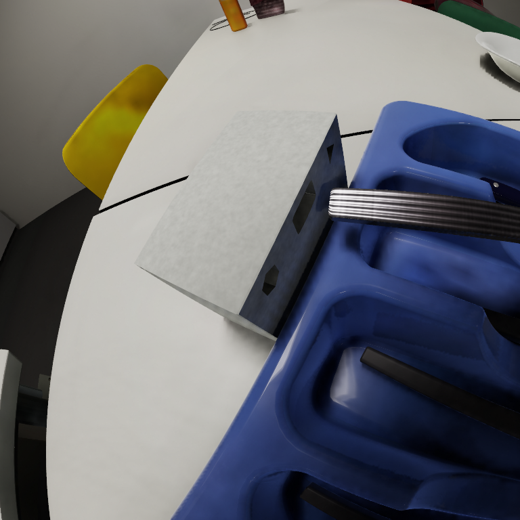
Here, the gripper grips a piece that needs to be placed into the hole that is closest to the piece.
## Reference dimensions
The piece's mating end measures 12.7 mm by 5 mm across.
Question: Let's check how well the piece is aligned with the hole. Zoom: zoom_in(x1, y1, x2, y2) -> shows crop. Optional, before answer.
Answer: zoom_in(250, 110, 480, 340)
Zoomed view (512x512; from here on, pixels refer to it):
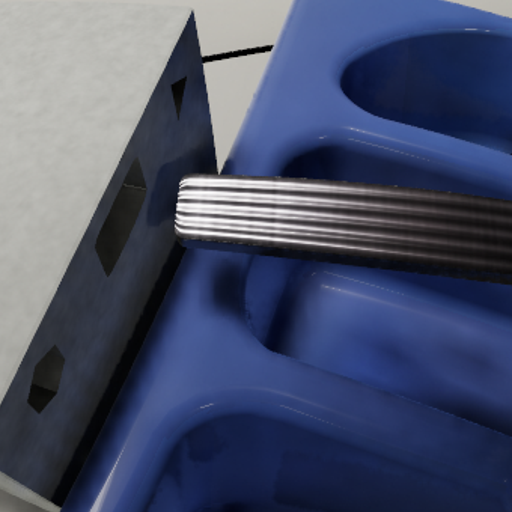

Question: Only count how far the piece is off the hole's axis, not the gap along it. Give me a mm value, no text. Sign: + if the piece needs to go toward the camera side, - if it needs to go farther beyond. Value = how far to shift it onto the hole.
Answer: 6.4

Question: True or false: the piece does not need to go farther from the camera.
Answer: True

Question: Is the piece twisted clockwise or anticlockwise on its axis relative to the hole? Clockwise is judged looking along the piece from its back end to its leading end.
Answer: anticlockwise

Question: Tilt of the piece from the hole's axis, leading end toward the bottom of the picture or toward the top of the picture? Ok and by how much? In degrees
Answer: down, 8.6 degrees

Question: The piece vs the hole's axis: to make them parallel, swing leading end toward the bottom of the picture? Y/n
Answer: no

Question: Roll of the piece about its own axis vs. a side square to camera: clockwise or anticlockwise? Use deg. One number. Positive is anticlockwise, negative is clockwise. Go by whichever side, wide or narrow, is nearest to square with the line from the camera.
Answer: -26.0

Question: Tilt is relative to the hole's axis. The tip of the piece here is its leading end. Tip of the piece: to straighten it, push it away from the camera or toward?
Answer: Away

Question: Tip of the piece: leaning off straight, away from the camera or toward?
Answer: Toward
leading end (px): [179, 209]
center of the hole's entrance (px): [123, 216]
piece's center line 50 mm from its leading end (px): [483, 239]
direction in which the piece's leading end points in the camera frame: [-0.89, -0.11, 0.43]
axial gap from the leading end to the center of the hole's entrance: 6.9 mm
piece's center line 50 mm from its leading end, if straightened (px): [481, 289]
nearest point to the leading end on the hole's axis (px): [164, 225]
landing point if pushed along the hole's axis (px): [140, 201]
